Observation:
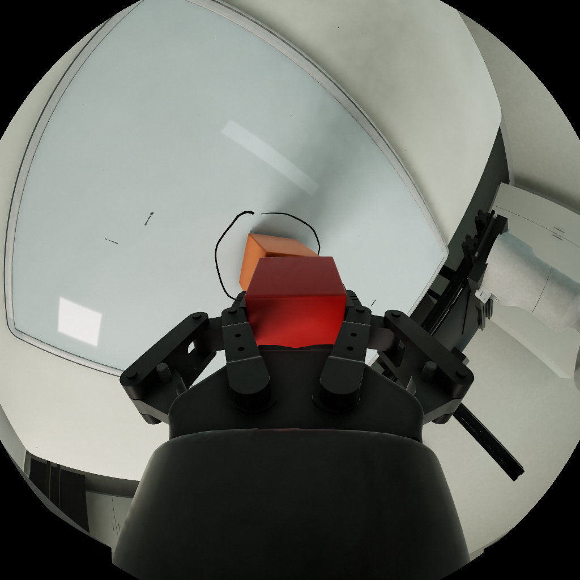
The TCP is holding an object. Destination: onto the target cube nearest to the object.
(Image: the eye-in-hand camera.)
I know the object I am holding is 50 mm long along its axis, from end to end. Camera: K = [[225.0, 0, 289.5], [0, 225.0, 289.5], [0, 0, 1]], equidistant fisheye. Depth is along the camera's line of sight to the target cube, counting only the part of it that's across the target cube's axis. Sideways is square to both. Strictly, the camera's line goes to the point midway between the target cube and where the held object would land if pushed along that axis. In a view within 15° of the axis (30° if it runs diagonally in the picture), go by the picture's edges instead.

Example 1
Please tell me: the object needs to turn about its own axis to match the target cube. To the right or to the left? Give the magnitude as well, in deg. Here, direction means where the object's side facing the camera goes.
right, 17°

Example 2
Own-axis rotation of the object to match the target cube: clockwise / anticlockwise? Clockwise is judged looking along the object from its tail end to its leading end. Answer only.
clockwise

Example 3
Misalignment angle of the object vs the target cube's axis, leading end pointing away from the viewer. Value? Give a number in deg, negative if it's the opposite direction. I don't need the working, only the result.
16

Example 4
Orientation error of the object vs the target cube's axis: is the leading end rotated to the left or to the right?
right

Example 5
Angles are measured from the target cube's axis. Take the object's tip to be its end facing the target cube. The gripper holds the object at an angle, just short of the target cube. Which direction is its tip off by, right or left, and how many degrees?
Right, 20 degrees

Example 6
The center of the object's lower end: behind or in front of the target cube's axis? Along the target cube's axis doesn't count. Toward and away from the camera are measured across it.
in front

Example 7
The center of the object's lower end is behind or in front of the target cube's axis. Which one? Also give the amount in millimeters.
in front, 3.6 mm
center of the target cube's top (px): (289, 285)
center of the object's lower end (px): (296, 288)
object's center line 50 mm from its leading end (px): (296, 334)
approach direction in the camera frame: [-0.41, -0.48, 0.78]
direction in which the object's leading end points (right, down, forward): [0.03, -0.51, 0.86]
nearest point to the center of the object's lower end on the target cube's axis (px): (296, 293)
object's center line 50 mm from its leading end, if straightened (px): (334, 330)
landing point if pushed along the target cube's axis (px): (289, 280)
